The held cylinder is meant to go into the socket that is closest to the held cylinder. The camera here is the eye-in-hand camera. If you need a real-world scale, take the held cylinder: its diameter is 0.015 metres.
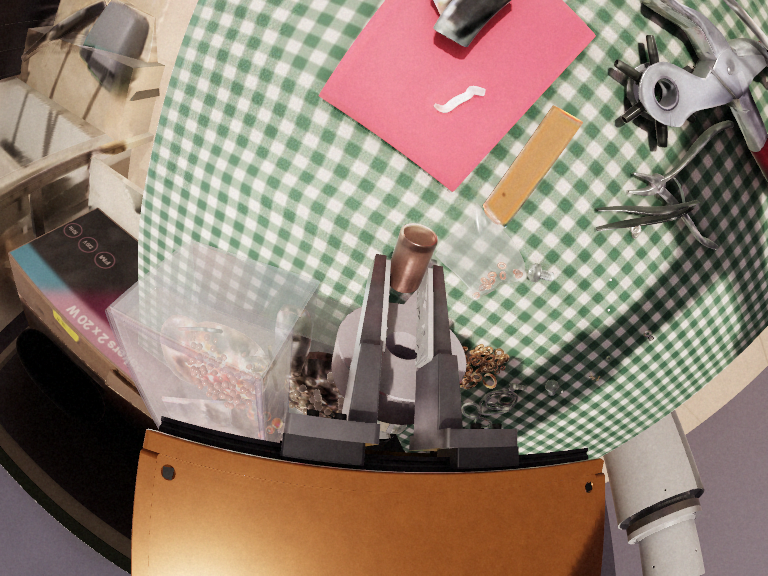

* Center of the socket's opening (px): (404, 345)
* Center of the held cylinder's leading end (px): (402, 281)
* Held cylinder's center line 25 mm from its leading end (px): (419, 235)
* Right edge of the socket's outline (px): (422, 351)
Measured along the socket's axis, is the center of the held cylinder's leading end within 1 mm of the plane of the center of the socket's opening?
No
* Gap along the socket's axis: 29.8 mm
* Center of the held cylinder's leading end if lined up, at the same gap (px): (423, 295)
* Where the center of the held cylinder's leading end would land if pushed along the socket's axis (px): (385, 331)
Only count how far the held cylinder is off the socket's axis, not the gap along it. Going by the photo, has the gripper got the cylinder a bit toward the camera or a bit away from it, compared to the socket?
A bit away from the camera, 4.6 mm.
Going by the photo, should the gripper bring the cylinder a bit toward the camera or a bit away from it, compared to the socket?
A bit toward the camera, 4.6 mm.
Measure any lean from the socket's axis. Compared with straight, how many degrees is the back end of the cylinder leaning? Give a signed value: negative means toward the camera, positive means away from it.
-9°
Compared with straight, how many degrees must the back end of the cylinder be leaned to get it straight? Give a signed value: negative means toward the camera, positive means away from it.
+9°
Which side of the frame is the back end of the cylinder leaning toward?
Right
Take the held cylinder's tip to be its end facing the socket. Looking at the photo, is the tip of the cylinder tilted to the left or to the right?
To the left.
